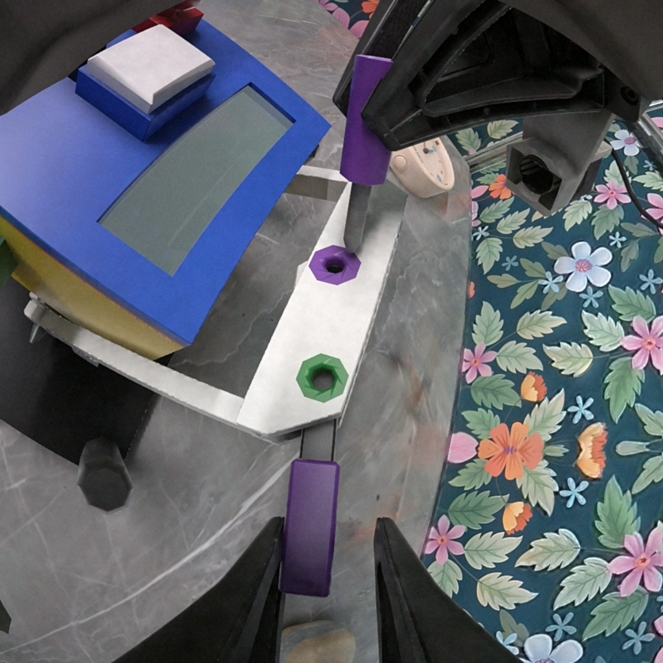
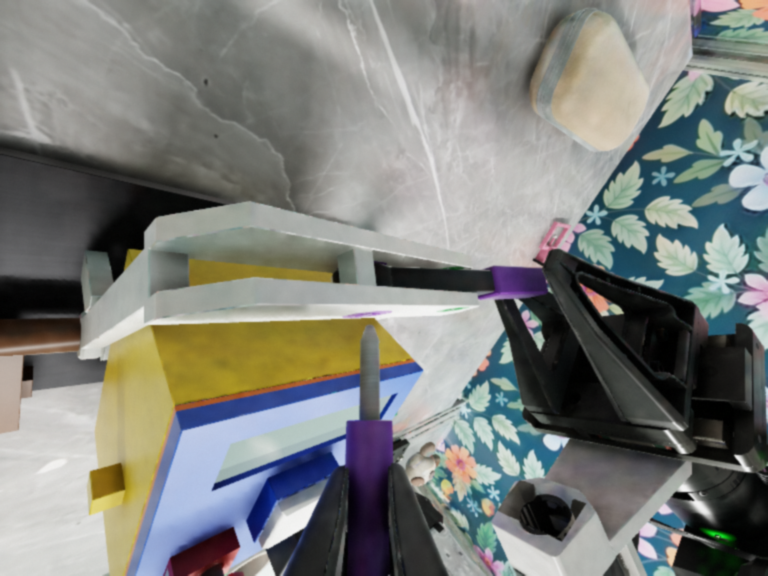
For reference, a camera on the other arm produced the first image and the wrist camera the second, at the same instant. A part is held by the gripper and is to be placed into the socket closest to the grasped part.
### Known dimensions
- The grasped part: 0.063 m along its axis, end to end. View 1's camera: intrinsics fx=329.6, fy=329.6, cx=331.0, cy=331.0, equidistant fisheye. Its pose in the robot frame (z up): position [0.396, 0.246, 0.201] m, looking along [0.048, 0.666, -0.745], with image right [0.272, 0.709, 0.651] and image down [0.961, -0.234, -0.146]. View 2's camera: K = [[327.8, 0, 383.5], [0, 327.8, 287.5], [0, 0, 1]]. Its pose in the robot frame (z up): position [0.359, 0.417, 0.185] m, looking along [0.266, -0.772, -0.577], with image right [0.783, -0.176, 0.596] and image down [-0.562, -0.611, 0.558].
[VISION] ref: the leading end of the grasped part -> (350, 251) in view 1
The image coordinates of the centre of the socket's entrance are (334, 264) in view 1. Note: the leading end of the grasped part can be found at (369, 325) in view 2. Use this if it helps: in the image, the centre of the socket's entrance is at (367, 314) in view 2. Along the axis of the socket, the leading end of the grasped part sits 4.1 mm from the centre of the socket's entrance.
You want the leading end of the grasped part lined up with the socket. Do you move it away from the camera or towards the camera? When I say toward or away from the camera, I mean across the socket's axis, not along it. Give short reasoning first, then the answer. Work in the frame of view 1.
View 1: leading end at (350, 251), socket at (334, 264)
View 2: leading end at (369, 325), socket at (367, 314)
Let g be the gap along the axis, d the offset away from view 1's camera, and s the offset to the right in view 1
s ≈ 5.1 mm
In view 1 it looks 4.3 mm out along the axis: 0.64 g + 0.77 d - 0.03 s = 4.3
In view 2 it looks 3.5 mm out along the axis: 1.0 g - 0.05 d - 0.08 s = 3.5
Solving: g = 4.0 mm, d = 2.4 mm
Answer: Towards
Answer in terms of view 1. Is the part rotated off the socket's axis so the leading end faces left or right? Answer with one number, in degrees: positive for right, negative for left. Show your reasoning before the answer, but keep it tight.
Leading end at (350, 251)
50 mm back along its center line: (375, 104)
If it were straight, that would be at (355, 113)
The difference has a component of 22.4 px right
At about 4.08 px/mm, that's 22.4 / 4.08 = 5.5 mm
Its back end leans asin(5.5 / 50) = 6° that way, so its leading end points left
Answer: -6
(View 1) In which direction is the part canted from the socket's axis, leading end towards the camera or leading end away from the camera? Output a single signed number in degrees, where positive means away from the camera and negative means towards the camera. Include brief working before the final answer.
If it were straight, the part would be seen about 42° from end-on
It's seen about 54° from end-on
Its back end leans 54 - 42 = 12° away from the camera, so its leading end points towards the camera
Answer: -12
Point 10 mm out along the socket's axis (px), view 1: (334, 244)
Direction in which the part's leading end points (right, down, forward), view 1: [-0.10, 0.62, 0.77]
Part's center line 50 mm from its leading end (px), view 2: (369, 508)
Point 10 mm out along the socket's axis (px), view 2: (371, 344)
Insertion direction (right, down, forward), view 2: [-0.12, -0.98, 0.17]
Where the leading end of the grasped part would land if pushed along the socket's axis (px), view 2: (368, 312)
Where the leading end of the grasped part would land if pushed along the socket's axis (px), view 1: (349, 259)
